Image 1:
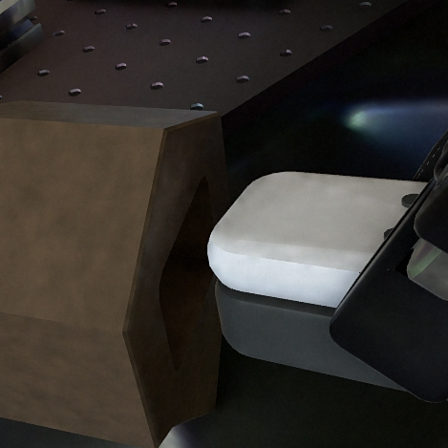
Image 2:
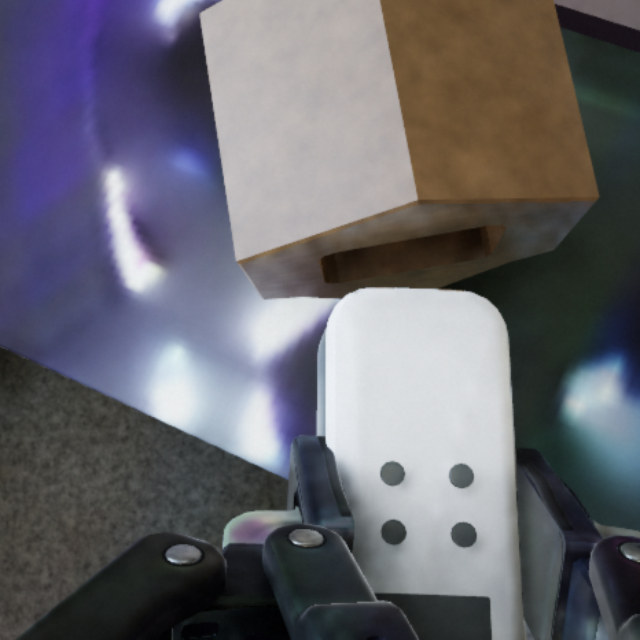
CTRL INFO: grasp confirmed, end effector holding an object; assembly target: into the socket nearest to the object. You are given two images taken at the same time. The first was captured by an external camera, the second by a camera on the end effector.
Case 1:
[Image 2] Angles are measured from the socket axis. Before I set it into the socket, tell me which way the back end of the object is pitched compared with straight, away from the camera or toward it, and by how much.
Toward the camera by 8°

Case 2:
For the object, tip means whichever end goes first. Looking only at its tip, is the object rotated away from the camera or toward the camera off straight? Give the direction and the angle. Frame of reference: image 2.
Away from the camera, 8°

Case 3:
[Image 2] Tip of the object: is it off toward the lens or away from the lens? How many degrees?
Away from the lens, 8°

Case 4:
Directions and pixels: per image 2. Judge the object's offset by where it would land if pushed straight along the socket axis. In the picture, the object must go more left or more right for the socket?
More right

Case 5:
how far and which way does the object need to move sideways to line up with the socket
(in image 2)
2 mm right

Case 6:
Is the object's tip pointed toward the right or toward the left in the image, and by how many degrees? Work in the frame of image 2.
Toward the right, 8°

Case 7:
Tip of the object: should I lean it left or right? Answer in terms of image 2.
Left.

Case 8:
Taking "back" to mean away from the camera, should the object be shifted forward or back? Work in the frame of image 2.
back

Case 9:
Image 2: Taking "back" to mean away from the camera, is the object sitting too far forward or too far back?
too far forward
